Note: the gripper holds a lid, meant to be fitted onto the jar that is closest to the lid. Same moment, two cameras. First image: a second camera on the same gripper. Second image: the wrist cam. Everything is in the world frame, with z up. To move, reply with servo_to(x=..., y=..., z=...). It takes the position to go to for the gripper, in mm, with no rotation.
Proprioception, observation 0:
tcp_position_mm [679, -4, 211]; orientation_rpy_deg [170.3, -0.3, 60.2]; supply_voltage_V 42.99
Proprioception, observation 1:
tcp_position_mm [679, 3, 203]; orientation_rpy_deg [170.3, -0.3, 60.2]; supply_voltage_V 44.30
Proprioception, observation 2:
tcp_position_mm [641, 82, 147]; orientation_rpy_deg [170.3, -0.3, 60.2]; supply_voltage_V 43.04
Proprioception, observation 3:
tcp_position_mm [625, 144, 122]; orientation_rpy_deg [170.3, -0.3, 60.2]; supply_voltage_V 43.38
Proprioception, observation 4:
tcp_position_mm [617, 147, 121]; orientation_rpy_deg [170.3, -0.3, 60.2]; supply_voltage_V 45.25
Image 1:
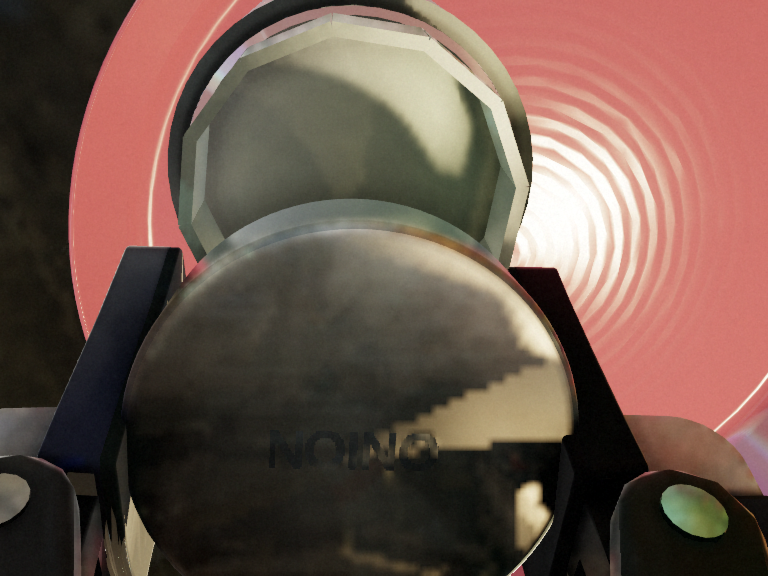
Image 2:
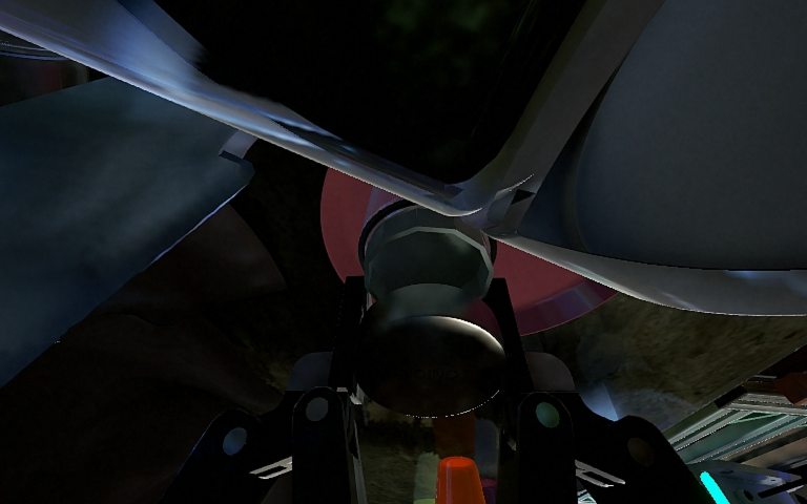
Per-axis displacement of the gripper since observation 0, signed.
[-62, 151, -90]
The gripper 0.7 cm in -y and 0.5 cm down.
servo_to(x=617, y=140, z=116)
